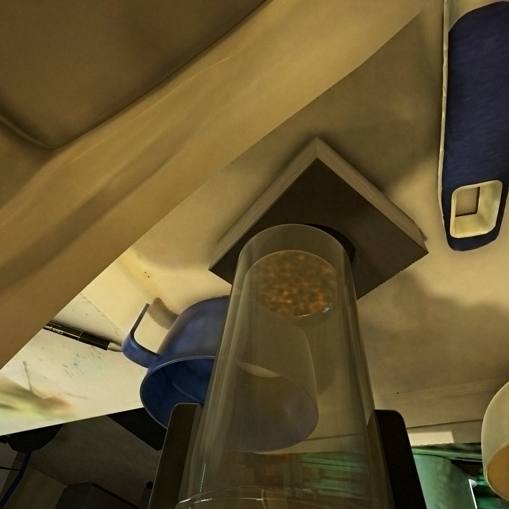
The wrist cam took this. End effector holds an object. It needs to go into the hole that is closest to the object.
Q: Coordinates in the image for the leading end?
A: (292, 268)
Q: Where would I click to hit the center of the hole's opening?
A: (306, 266)
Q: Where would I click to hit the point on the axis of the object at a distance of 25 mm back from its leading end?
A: (291, 314)
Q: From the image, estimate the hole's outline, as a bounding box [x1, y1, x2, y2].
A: [256, 223, 358, 302]
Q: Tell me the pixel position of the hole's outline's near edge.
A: (307, 223)
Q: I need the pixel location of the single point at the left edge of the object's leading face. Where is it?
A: (238, 267)
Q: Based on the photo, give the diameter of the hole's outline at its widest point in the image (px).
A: 102
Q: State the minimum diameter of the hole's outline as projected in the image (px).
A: 78
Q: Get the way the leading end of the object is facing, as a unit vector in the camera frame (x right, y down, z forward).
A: [0.11, -0.61, 0.78]
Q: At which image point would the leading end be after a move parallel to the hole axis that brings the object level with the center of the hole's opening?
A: (294, 243)
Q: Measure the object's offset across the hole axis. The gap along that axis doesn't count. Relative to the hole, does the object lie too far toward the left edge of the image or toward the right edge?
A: It lies too far toward the left edge.
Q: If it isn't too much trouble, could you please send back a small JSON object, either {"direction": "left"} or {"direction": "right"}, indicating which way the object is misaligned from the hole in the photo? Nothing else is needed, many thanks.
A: {"direction": "left"}
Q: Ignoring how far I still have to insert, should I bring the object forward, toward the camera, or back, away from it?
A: I should bring it back.
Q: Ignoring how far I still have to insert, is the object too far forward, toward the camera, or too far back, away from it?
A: It's too far forward.
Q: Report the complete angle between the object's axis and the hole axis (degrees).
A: 0
